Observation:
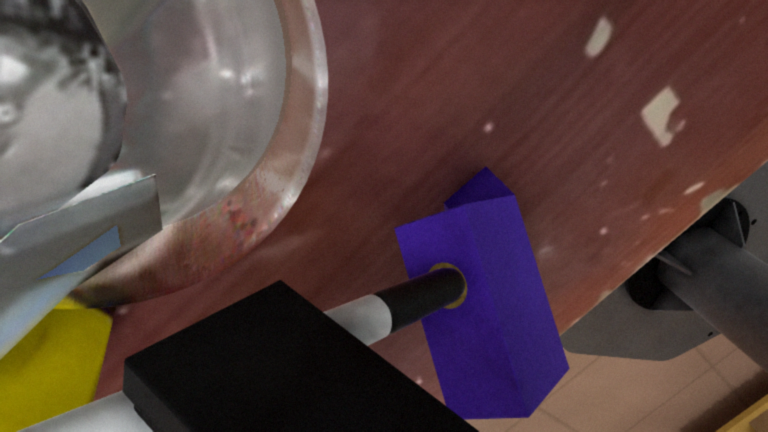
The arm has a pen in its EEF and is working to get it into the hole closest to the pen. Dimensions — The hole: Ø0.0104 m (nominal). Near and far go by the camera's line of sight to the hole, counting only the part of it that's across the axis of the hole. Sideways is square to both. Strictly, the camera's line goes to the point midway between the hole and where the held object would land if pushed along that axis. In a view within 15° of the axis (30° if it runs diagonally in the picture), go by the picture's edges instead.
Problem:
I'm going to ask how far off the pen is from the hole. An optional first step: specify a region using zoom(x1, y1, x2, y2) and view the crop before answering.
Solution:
zoom(330, 170, 560, 400)
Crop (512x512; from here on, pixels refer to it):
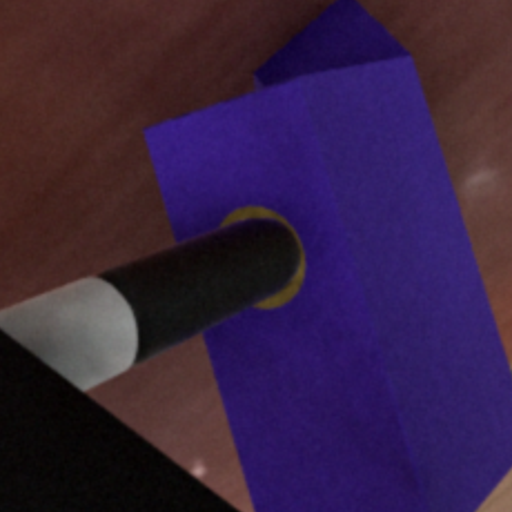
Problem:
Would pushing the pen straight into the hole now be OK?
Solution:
No. Tilt the pen's back end 9 degrees toward the viewer, pivoting on its leading end. Move the pen 8 mm away from the viewer. Then guide it straight in.
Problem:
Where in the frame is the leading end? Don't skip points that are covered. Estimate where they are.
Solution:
x=277, y=248
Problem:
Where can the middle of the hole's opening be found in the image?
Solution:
x=258, y=257
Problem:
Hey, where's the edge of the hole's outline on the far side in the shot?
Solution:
x=226, y=271
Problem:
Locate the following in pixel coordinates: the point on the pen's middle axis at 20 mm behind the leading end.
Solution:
x=163, y=298
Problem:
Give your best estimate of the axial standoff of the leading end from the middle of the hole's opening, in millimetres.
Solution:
7
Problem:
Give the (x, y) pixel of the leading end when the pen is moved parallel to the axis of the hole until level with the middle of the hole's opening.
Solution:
x=306, y=235
